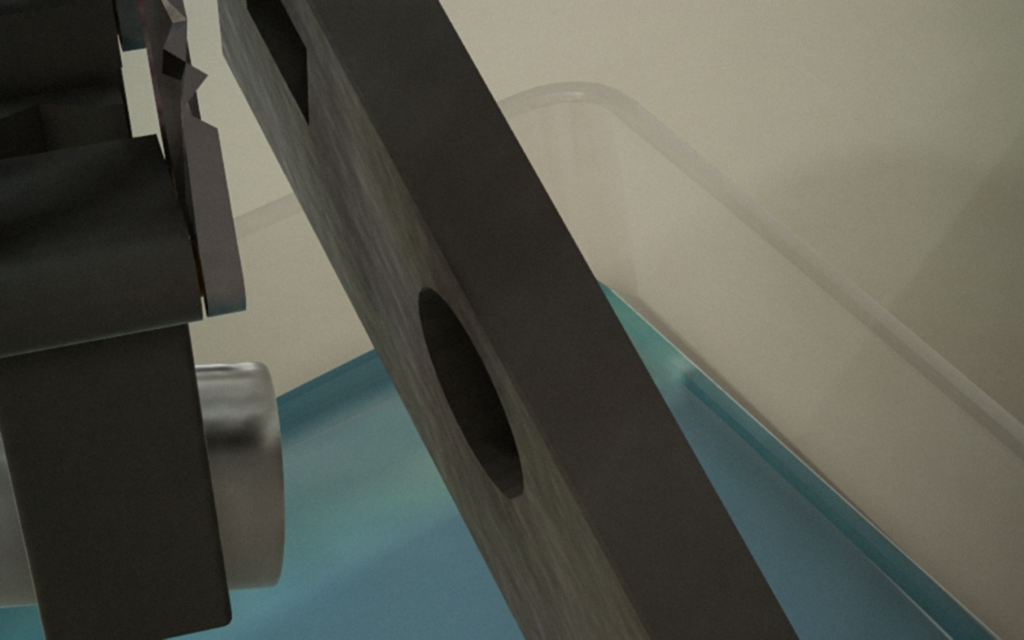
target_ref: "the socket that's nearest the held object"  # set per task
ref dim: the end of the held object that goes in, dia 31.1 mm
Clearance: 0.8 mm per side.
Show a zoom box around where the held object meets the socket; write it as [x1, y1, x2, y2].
[50, 70, 590, 610]
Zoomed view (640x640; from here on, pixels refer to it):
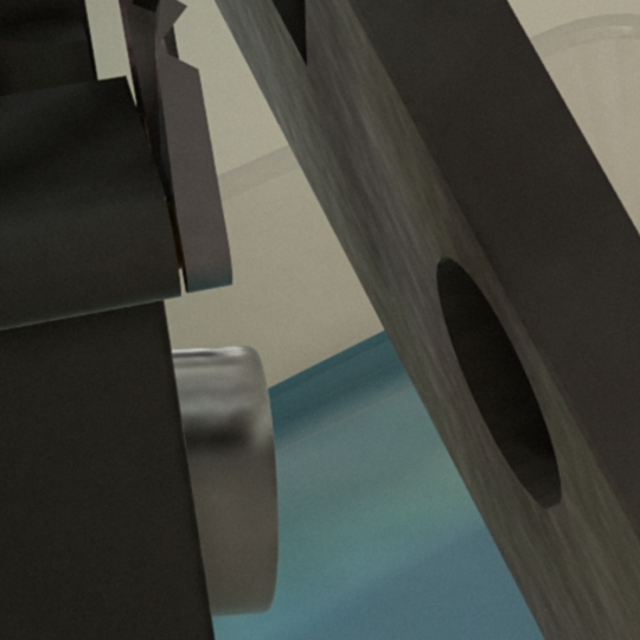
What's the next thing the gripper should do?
Swing the held object's tail end 20° toward the bottom of the picture, pivoting on its leading end. Shift the held object 1.0 mm toward the bottom of the picture and 2.1 mm to the near side. Then push it straight in.
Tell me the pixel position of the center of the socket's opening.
[497, 384]
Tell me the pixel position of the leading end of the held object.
[262, 479]
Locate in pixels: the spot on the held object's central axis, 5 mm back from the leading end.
[219, 481]
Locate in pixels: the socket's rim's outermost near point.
[525, 371]
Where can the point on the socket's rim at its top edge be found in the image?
[440, 256]
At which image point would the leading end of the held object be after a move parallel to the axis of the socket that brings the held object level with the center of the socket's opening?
[490, 377]
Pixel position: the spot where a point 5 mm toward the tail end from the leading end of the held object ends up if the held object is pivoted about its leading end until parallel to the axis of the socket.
[223, 496]
